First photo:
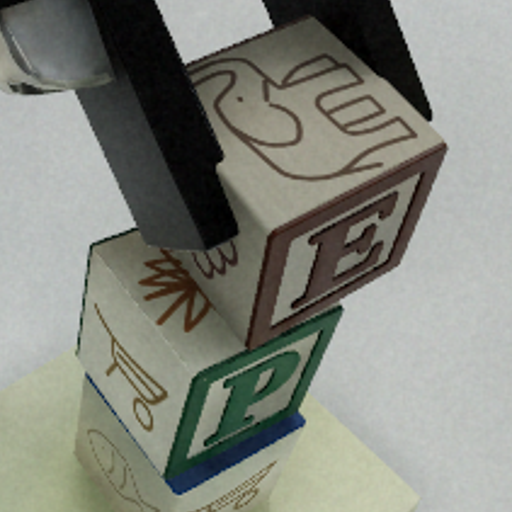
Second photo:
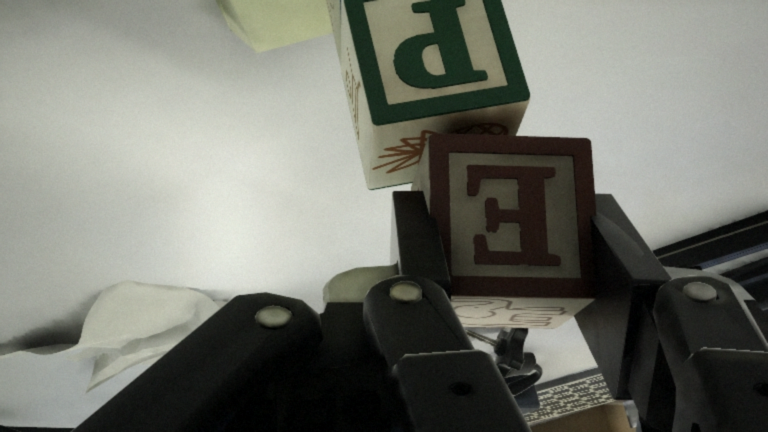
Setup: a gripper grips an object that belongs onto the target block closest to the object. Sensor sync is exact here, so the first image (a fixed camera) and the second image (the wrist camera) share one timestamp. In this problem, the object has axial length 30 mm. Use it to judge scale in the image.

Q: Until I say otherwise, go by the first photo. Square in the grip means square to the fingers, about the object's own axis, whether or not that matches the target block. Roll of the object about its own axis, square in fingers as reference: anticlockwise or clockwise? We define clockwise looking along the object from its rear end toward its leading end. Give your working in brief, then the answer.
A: Across its leading end, its midline runs from (219, 174) to (327, 308)
Square in the fingers, that would run from (216, 176) to (330, 306)
So it's rolled about 2° clockwise
So: Clockwise
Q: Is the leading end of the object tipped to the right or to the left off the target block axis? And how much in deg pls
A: Right, 4 degrees
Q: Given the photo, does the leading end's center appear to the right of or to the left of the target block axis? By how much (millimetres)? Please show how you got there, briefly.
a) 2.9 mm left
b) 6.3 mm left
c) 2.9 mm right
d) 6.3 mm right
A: Leading end at (271, 238), target block at (218, 274)
Gap along the axis ≈ 4.8 mm
Pushed straight on, it lands at (264, 259)
Its miss has a component of 39.6 px to the right
Scale that way ≈ 6.32 px/mm
Offset = 39.6 / 6.32 = 6.3 mm
So: d
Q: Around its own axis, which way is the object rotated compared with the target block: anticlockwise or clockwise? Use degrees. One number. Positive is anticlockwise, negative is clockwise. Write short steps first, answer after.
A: Across its leading end, its midline runs from (219, 174) to (327, 308)
Matched to the target block, that would run from (217, 175) to (329, 307)
So it's rolled about 2° clockwise
So: -2
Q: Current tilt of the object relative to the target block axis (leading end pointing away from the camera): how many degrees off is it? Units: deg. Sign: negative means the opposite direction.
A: +12
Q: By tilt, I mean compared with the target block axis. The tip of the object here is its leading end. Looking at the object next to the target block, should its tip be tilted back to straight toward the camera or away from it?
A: Its tip should be tilted back toward the camera.
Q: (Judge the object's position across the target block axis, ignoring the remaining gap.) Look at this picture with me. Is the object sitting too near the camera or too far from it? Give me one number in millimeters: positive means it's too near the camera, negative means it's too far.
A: -6.3 mm
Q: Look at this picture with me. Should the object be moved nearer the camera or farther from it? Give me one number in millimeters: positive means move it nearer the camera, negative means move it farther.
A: +6.3 mm
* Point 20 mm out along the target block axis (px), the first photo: (245, 178)
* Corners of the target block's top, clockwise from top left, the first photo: (87, 242), (236, 189), (347, 306), (195, 379)
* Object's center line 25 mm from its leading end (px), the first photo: (292, 132)
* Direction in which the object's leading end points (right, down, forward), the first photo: [0.01, 0.54, 0.84]
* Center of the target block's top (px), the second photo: (444, 148)
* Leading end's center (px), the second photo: (494, 163)
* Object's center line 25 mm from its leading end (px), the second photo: (499, 290)
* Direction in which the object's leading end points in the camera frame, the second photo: [0.00, -0.96, 0.30]
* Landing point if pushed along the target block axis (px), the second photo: (488, 141)
